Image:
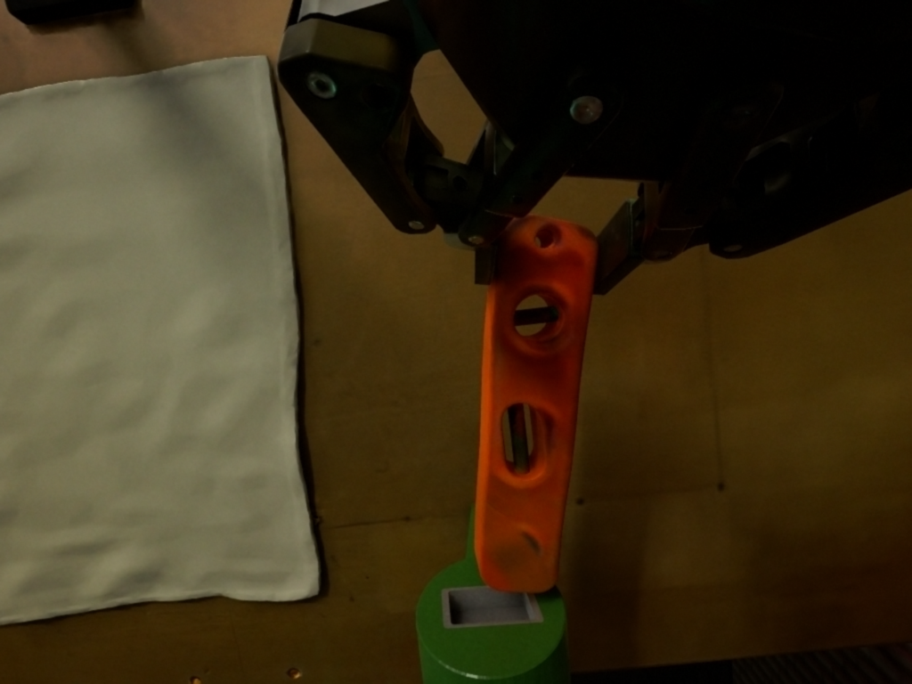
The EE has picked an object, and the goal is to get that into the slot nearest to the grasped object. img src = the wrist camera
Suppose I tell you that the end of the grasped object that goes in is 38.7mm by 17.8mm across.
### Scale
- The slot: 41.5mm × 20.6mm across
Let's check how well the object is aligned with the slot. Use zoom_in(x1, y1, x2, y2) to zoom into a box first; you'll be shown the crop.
zoom_in(270, 244, 710, 684)
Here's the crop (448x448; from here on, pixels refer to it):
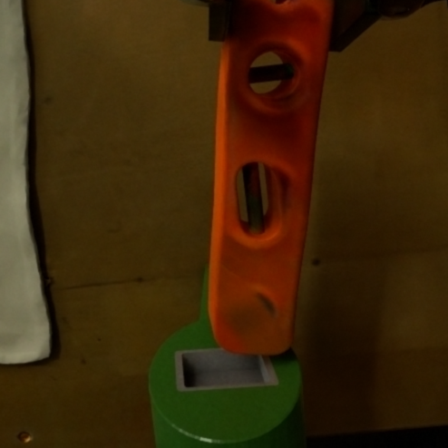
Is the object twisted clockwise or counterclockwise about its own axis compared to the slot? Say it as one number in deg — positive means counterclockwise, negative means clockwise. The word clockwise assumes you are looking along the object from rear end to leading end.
1
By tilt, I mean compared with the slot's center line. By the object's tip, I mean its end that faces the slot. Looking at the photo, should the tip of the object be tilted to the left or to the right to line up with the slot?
To the right.
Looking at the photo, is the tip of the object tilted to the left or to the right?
To the left.
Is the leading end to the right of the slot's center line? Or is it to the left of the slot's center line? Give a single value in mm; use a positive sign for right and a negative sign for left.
12.7
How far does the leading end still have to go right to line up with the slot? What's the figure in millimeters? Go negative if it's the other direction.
-12.7
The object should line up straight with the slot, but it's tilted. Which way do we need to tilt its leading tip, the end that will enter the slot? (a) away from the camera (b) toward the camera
b
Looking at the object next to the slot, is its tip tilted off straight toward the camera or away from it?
Its tip is tilted off away from the camera.
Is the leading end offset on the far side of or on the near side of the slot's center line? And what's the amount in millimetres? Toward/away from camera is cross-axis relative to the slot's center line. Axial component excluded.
Far side, 2.0 mm
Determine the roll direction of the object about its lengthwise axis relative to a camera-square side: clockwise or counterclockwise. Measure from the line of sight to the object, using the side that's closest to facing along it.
Counterclockwise
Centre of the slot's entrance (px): [223, 366]
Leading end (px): [247, 341]
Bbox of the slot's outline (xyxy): [181, 348, 269, 386]
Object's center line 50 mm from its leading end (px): [255, 246]
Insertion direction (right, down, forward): [0.10, 0.99, 0.12]
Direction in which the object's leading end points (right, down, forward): [-0.05, 0.99, 0.17]
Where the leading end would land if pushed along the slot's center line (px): [249, 362]
